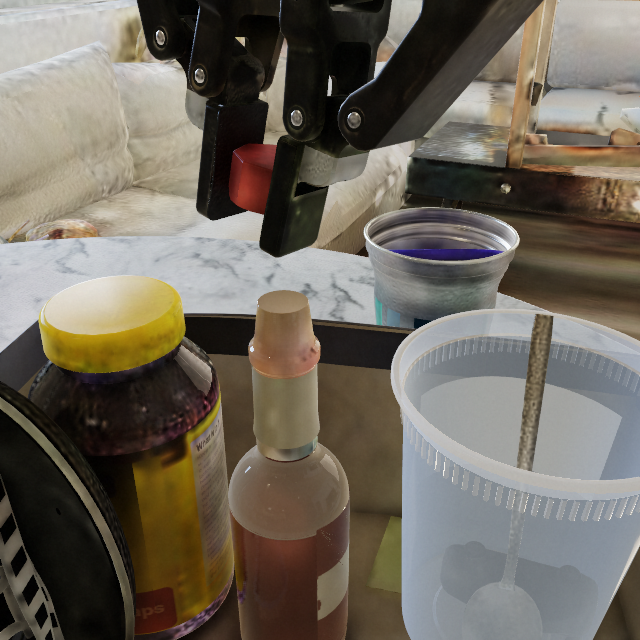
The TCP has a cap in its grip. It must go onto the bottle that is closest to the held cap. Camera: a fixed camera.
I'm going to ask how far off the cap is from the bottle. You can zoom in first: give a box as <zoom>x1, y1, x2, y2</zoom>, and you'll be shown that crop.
<zoom>170, 120, 390, 340</zoom>
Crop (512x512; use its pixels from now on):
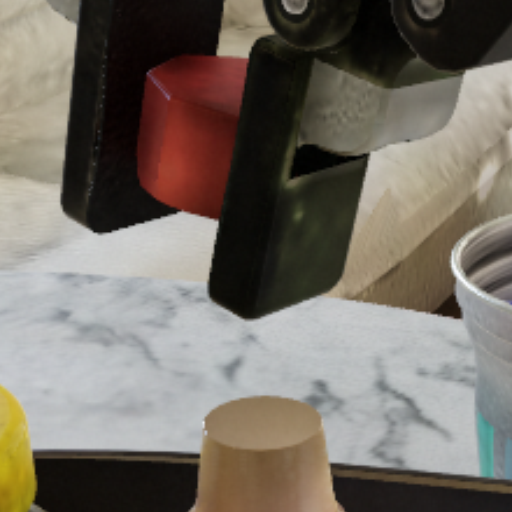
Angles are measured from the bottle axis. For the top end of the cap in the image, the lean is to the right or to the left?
right
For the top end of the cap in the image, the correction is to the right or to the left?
left
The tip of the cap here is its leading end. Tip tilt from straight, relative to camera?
4° away from the camera.
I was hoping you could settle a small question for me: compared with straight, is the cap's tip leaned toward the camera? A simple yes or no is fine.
No
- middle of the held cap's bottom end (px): (225, 185)
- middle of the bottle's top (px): (262, 421)
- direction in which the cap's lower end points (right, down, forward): [-0.19, 0.83, 0.52]
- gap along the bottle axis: 0.0371 m
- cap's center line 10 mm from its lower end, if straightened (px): (222, 115)
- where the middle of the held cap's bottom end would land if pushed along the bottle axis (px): (234, 422)
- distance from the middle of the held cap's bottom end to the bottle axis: 0.0043 m
